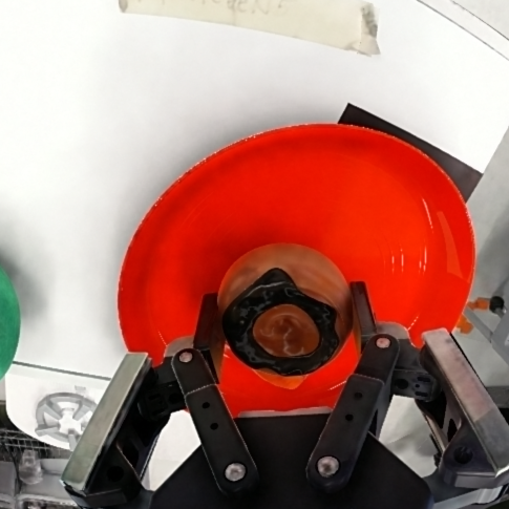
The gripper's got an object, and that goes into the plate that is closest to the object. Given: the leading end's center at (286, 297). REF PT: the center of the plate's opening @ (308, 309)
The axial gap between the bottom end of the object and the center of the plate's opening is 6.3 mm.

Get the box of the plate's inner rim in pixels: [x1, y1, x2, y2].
[121, 129, 469, 426]
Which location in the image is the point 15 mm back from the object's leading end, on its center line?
(286, 318)
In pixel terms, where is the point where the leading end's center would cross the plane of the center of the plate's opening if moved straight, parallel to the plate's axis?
(283, 289)
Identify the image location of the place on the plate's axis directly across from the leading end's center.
(312, 316)
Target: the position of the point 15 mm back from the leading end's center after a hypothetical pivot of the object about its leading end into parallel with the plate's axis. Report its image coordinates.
(293, 317)
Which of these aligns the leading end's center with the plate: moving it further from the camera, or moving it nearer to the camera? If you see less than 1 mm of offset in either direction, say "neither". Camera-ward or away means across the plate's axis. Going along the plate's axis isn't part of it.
Further
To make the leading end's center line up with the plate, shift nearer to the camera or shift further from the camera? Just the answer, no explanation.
Further
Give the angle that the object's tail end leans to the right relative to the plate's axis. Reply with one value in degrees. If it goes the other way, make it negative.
-12
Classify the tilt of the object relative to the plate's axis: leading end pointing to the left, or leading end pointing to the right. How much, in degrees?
12 degrees right
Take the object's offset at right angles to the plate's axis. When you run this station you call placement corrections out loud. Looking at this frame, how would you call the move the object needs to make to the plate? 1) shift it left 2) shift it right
2
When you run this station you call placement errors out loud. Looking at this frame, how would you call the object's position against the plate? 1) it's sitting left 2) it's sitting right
1
